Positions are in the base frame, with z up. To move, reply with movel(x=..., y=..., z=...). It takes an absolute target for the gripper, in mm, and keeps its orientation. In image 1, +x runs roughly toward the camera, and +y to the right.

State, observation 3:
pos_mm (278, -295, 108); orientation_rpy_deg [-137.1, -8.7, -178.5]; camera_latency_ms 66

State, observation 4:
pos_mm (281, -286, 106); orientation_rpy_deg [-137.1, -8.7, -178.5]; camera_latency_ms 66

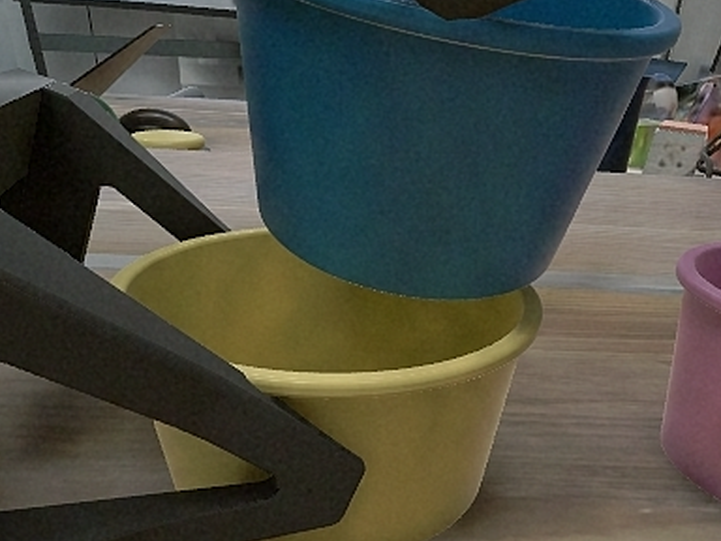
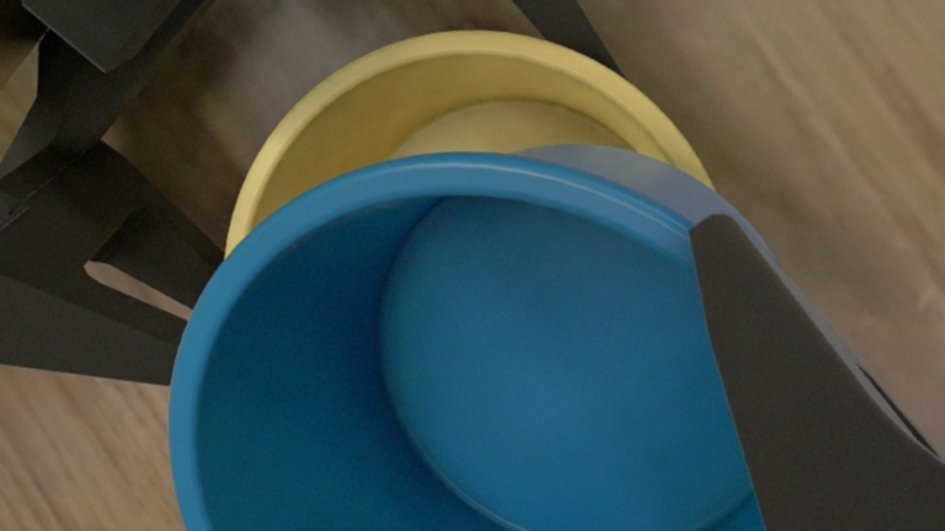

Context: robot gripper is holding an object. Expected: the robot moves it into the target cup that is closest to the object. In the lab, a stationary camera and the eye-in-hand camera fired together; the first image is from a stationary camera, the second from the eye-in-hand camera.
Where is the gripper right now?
(281, -286, 106)

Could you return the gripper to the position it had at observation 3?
movel(x=278, y=-295, z=108)

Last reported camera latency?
66 ms
